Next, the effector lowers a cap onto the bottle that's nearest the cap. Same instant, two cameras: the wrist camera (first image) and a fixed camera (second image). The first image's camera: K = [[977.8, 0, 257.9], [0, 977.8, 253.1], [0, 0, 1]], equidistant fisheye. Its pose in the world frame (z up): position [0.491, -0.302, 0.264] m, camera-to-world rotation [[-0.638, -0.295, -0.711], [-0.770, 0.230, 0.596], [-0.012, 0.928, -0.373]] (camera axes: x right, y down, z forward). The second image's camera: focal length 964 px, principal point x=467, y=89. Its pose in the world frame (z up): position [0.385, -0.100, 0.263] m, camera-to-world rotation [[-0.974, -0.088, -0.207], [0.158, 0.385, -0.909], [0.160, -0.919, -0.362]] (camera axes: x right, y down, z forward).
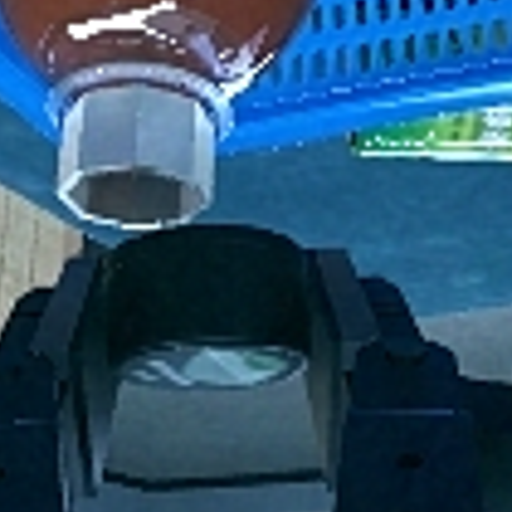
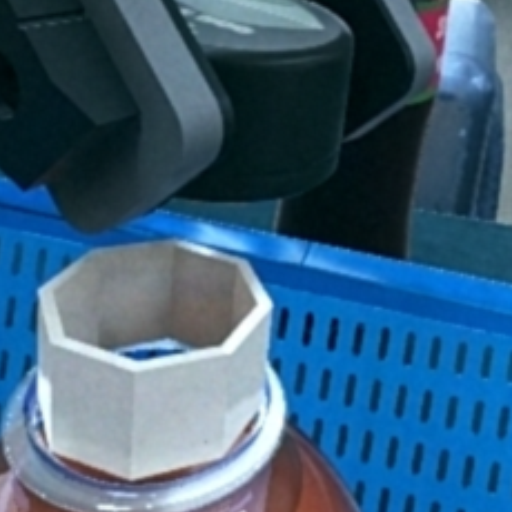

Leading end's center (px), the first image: x=205, y=261
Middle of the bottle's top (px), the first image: x=133, y=198
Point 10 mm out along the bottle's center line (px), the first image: x=130, y=256
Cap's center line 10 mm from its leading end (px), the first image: x=207, y=324
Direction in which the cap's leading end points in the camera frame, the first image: [-0.05, -0.93, 0.36]
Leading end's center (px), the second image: x=209, y=146
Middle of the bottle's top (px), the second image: x=158, y=298
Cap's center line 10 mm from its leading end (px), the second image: x=219, y=68
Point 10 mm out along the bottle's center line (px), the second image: x=162, y=220
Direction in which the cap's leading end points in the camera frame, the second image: [-0.20, 0.93, 0.31]
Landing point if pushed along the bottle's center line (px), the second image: x=203, y=238
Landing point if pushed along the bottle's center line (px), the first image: x=208, y=184
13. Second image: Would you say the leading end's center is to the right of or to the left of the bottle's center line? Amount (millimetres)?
4.7 mm right
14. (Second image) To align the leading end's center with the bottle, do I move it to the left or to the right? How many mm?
4.7 mm left
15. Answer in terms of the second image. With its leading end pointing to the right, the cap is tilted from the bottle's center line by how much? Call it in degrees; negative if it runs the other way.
-3
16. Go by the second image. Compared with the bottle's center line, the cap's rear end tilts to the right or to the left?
Right
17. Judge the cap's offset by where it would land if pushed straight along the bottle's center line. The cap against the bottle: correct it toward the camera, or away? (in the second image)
toward the camera
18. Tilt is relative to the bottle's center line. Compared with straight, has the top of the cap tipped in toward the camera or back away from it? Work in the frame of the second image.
It has tipped 2 degrees back away from the camera.
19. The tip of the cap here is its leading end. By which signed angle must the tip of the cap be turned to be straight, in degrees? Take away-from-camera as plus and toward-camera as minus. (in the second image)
+2°
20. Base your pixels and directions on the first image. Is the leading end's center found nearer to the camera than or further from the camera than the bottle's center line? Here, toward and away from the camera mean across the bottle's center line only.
Nearer
